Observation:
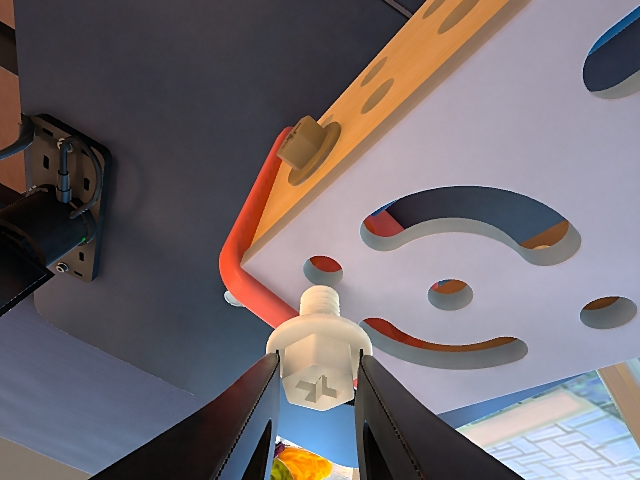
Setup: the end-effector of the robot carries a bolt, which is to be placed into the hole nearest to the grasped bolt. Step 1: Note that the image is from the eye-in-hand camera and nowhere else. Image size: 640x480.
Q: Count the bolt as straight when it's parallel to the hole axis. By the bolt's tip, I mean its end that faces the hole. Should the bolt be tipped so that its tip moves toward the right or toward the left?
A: Its tip should move toward the right.
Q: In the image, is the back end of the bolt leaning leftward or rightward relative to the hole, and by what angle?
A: Rightward, 10°
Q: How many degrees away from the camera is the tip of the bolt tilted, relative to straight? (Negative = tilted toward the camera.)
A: 5°
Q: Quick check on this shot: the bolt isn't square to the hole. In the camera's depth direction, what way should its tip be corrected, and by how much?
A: Toward the camera, 5°
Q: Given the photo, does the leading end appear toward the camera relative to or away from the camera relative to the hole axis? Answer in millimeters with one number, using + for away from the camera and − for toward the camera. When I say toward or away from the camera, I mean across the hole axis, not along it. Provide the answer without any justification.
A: 6.9
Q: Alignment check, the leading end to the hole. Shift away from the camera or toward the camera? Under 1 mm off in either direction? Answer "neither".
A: toward
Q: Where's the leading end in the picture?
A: [321, 295]
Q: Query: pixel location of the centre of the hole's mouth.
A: [322, 272]
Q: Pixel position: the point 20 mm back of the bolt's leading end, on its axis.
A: [320, 337]
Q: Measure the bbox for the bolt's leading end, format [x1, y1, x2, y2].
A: [304, 282, 337, 308]
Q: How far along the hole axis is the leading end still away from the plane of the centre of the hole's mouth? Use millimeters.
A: 5.5 mm
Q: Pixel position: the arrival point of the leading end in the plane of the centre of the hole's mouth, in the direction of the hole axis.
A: [323, 285]
